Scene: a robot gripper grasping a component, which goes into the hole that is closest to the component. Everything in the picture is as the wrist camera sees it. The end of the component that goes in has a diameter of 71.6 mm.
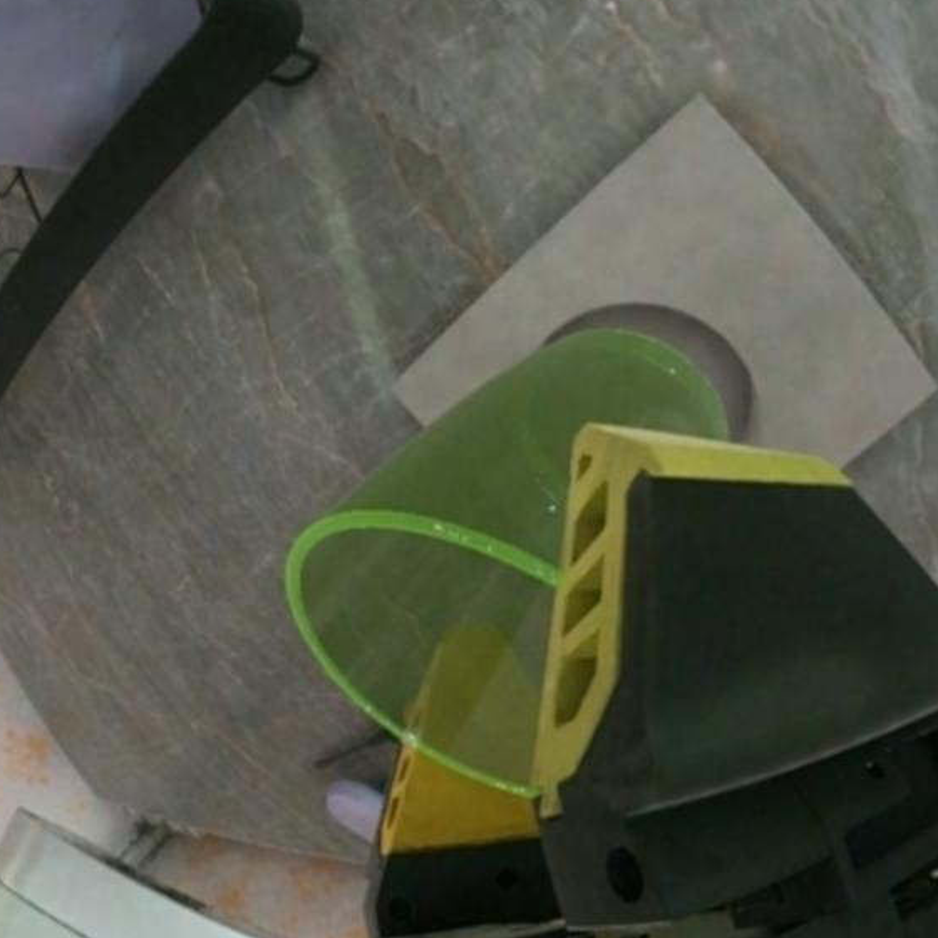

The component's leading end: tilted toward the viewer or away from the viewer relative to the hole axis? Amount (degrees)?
Toward, 16°
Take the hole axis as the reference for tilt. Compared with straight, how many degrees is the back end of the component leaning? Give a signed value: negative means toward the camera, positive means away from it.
+16°
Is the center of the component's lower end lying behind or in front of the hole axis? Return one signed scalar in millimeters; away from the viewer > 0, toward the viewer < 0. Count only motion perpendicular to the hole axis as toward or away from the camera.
-2
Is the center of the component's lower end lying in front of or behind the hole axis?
In front
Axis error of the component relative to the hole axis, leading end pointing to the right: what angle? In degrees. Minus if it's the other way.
9
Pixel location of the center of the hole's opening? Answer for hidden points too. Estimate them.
(635, 427)
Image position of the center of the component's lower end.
(620, 428)
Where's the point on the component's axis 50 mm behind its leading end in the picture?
(555, 547)
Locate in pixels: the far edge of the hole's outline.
(609, 535)
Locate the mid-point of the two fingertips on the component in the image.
(526, 548)
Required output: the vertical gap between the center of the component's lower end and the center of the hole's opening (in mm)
9 mm
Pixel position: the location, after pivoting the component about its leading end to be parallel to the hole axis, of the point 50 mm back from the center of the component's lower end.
(598, 508)
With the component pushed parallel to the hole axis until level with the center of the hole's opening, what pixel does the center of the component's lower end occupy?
(622, 417)
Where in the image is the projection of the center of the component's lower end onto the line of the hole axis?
(633, 438)
